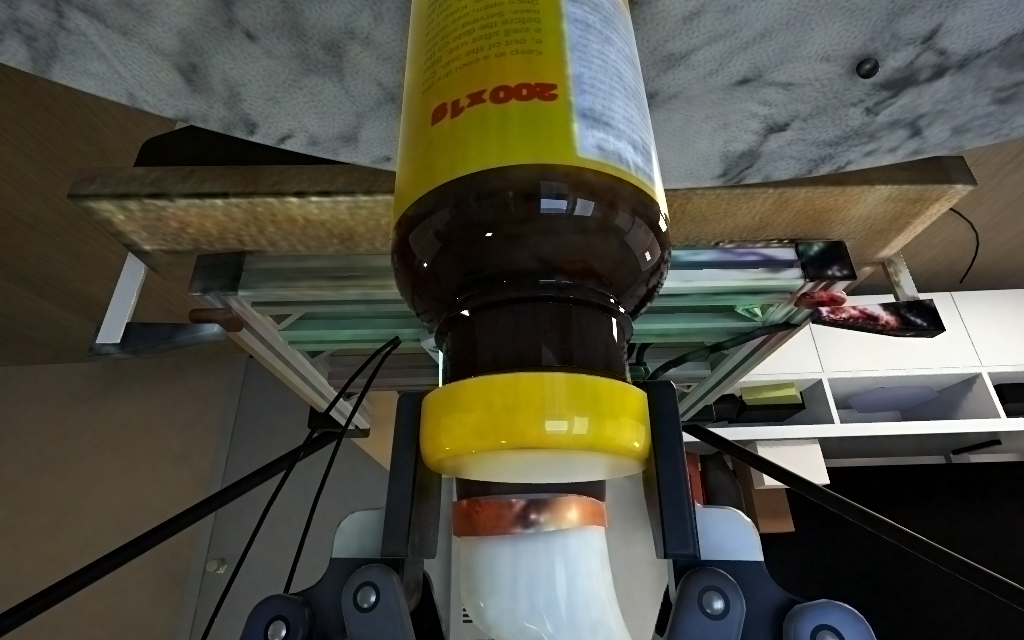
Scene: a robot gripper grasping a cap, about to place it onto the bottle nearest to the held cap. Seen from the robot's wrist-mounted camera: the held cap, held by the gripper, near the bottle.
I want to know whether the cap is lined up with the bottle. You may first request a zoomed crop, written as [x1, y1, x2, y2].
[330, 270, 650, 590]
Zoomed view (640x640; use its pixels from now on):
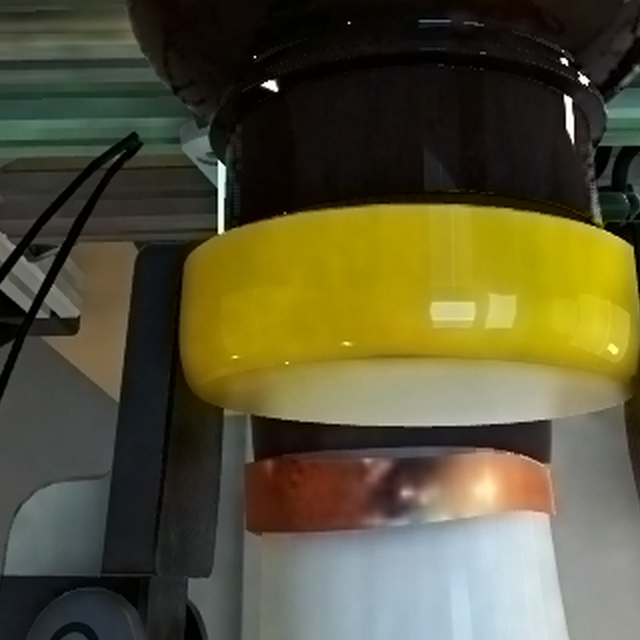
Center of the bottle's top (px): (411, 257)
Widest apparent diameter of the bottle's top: 381 px
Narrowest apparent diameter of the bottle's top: 110 px
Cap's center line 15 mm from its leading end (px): (413, 399)
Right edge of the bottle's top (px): (603, 250)
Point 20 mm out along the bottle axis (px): (419, 417)
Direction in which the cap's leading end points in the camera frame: [0.01, -0.91, 0.42]
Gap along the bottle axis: 3.5 mm
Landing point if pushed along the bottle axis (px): (410, 249)
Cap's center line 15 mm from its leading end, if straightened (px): (417, 399)
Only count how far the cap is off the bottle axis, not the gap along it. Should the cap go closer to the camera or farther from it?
Farther
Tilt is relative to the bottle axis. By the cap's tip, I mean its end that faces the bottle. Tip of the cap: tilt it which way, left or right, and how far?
1.8° to the left
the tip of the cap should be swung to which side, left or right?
left
